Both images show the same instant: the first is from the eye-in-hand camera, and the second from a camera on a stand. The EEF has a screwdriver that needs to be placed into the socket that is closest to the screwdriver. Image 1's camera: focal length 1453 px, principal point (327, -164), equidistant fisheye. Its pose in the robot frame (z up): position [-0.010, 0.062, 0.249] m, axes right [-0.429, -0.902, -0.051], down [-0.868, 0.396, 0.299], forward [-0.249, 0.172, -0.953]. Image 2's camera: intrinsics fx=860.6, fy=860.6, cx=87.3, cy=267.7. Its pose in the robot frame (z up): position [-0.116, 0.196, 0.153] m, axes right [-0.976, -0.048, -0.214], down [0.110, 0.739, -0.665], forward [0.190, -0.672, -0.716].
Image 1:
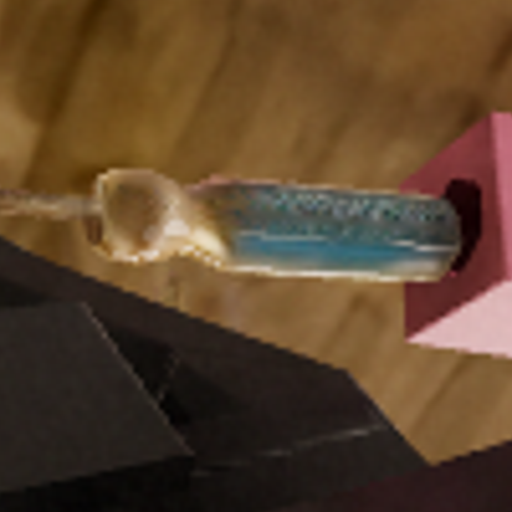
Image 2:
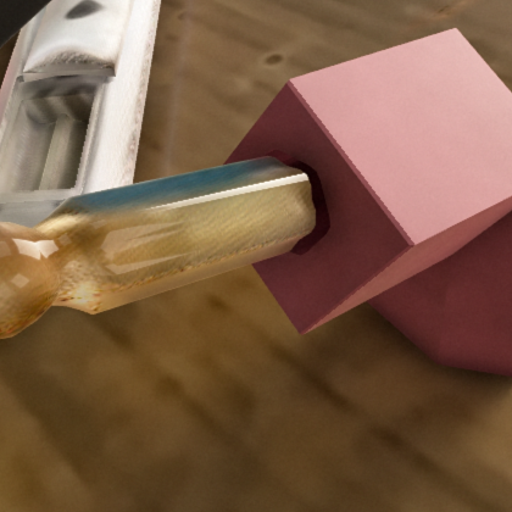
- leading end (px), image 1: (445, 238)
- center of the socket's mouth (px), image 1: (455, 226)
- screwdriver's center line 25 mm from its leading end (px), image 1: (301, 229)
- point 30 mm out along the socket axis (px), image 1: (275, 190)
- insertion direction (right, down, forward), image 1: [0.88, 0.28, 0.38]
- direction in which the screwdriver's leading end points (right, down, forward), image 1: [0.85, 0.20, 0.49]
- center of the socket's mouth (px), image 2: (286, 202)
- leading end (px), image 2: (289, 201)
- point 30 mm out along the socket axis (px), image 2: (124, 270)
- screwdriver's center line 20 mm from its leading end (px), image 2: (190, 227)
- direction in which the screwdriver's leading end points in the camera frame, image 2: [0.77, -0.21, 0.60]
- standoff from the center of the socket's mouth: 1.5 mm
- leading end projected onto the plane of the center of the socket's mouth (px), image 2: (296, 198)
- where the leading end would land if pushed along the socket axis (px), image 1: (453, 240)
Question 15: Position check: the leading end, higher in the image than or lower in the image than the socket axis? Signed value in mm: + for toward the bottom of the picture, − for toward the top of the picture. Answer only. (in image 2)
-0.1
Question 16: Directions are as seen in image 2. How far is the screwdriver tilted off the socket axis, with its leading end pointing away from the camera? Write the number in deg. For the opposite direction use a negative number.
7
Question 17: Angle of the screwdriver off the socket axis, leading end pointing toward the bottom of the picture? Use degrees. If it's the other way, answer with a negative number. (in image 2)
5
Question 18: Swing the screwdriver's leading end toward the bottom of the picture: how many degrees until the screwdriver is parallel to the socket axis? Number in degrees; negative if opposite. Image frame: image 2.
-5
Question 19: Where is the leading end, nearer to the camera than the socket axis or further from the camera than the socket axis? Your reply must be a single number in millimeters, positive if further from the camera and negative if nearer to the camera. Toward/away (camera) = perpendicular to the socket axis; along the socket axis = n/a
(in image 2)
-2.1
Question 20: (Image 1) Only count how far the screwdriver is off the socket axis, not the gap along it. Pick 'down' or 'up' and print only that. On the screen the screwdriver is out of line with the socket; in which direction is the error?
down
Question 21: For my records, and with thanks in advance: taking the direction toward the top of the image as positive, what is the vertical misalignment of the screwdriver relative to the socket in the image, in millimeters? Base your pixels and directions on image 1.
-2.1 mm
